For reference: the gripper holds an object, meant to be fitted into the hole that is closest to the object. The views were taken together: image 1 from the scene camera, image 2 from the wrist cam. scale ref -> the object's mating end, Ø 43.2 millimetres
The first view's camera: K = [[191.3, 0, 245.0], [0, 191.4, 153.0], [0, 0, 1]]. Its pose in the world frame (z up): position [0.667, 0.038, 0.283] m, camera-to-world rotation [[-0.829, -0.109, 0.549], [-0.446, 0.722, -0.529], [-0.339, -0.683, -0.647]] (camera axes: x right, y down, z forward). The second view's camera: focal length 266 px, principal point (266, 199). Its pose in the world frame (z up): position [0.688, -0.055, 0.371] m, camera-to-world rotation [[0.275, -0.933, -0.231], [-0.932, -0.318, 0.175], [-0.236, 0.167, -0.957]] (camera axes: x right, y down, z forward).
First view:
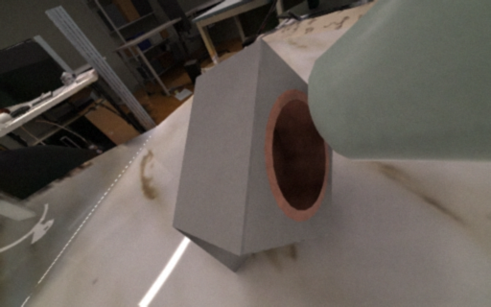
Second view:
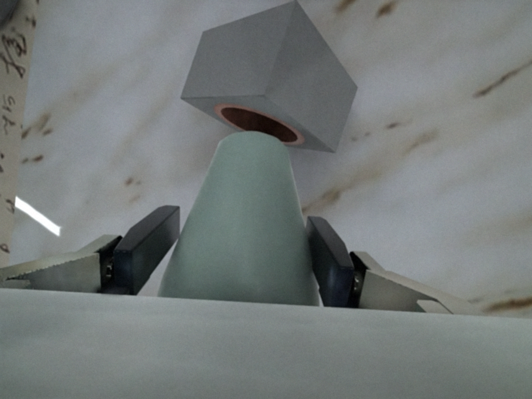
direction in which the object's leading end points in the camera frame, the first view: [-0.77, 0.29, 0.56]
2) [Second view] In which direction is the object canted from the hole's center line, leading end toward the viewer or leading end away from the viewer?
away
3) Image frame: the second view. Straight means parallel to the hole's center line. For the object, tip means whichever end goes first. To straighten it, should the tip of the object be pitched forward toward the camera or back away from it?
The tip should be pitched forward toward the camera.
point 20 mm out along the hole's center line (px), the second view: (247, 161)
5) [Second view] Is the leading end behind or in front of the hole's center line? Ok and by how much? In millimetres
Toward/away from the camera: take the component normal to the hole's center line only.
in front, 14.0 mm
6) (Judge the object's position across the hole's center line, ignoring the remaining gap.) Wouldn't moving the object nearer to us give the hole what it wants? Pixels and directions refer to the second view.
No
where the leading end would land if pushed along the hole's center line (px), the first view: (293, 123)
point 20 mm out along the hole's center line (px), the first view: (360, 151)
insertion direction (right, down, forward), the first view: [-0.72, 0.06, 0.69]
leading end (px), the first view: (314, 119)
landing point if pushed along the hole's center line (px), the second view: (260, 119)
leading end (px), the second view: (255, 134)
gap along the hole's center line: 8.2 mm
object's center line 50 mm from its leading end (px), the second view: (245, 236)
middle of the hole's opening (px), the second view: (259, 126)
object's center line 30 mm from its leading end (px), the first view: (427, 74)
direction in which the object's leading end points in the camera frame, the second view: [0.09, -0.99, 0.12]
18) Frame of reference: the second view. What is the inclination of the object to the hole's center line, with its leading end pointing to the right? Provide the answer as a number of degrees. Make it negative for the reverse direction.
-13
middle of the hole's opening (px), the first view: (304, 154)
